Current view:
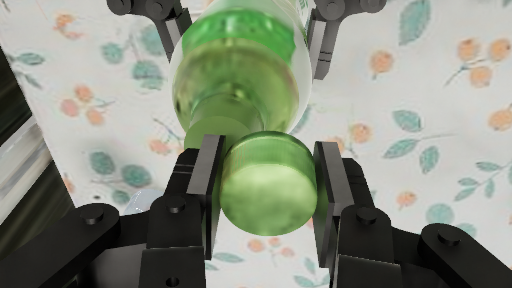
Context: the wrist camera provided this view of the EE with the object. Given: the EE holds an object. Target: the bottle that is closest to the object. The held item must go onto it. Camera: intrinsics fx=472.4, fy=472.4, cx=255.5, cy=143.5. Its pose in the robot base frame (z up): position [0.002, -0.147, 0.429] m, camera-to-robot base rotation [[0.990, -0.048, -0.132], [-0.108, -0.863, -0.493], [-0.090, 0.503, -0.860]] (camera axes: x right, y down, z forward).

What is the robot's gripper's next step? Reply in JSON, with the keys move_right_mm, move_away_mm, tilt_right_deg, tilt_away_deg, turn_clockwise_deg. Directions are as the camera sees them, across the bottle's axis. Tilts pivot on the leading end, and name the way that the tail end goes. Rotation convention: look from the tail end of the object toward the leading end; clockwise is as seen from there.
{"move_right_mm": -17.1, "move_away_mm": -0.6, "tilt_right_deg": -4, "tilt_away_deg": -3, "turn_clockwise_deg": 0}
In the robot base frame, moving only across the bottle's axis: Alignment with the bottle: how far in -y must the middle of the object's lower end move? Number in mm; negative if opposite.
-5.6
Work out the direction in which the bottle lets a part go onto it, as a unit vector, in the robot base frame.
[0.00, 0.00, -1.00]
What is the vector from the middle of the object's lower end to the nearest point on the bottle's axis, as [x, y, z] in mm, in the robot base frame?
[-16.1, 5.6, 0.0]
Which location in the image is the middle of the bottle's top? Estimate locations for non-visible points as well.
(220, 149)
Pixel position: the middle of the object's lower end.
(268, 168)
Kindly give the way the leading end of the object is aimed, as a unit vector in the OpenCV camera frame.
[0.03, -0.56, 0.83]
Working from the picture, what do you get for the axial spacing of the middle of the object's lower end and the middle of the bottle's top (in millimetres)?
4.6
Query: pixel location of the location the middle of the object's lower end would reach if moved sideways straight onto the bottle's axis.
(218, 156)
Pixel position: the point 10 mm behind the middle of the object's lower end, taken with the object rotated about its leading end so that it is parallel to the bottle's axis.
(266, 186)
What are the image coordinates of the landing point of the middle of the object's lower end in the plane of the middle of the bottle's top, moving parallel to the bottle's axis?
(269, 161)
